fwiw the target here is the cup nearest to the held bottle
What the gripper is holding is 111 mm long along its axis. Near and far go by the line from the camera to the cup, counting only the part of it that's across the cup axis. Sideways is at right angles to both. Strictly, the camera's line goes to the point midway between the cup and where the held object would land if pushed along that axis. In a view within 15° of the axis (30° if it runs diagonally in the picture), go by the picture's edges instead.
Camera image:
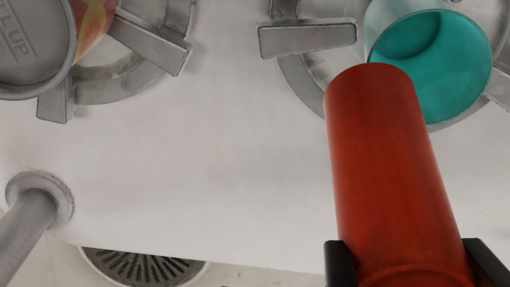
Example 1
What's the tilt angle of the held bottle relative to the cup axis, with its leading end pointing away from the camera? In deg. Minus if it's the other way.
-16
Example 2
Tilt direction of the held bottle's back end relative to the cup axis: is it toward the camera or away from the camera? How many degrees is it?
away, 16°
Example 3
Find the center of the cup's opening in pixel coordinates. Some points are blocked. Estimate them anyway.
(428, 70)
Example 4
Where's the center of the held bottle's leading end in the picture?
(368, 98)
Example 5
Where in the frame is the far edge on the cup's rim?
(445, 119)
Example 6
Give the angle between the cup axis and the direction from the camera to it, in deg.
24°
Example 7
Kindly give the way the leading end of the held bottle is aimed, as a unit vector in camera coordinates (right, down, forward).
[0.01, -0.70, 0.72]
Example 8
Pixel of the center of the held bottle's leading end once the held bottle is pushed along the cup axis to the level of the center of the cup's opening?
(366, 89)
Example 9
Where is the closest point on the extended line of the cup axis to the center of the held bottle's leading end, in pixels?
(433, 79)
